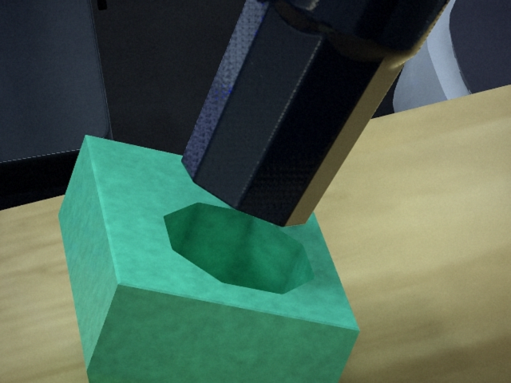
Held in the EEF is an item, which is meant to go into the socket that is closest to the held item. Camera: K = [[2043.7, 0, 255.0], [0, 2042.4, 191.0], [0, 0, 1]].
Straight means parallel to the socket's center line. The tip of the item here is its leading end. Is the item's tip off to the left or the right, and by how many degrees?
The left, 6°

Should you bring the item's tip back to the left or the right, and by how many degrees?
The right, 6°

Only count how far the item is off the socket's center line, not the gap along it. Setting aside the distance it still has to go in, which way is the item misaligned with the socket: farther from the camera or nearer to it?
Farther

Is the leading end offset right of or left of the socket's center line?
Left

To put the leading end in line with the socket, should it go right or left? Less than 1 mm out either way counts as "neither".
Right

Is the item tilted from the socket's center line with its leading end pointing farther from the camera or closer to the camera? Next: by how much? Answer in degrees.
11 degrees closer

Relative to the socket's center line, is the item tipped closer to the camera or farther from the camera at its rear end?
Farther
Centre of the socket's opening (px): (239, 247)
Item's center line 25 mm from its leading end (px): (270, 138)
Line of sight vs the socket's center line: 63 degrees
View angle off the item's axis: 75 degrees
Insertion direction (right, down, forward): [-0.32, 0.84, 0.44]
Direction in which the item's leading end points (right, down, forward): [-0.44, 0.86, 0.25]
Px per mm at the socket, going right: 2.5
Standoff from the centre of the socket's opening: 19.6 mm
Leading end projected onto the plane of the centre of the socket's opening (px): (226, 235)
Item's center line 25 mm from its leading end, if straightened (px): (263, 139)
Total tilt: 13 degrees
